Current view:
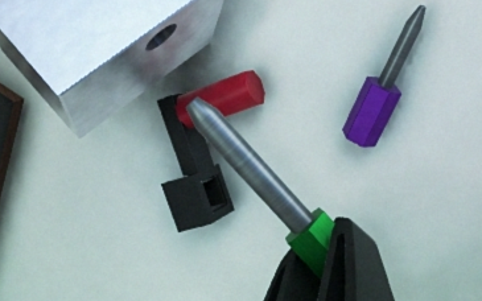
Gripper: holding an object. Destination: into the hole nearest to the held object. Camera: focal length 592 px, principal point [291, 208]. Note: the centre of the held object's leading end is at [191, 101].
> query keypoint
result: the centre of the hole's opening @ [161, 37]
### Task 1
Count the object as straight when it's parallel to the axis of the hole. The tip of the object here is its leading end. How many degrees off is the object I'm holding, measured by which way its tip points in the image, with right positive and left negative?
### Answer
-2°

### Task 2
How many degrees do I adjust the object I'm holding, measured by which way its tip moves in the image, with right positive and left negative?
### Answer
2°

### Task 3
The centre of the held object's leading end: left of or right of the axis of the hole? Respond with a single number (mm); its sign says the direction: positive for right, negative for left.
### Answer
-5.0

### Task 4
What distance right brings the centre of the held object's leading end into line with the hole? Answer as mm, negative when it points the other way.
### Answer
5.0

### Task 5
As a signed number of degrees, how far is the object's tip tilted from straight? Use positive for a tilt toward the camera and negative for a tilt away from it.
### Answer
+6°

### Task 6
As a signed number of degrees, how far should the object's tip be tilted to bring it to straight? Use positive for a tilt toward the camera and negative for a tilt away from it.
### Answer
-6°
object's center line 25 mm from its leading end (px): [252, 168]
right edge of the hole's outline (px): [176, 24]
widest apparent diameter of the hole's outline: 40 px
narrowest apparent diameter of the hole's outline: 11 px
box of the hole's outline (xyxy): [145, 23, 176, 50]
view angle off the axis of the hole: 75 degrees

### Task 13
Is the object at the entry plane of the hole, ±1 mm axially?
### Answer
no
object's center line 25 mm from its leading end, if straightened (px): [249, 171]
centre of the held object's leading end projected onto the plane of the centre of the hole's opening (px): [146, 48]
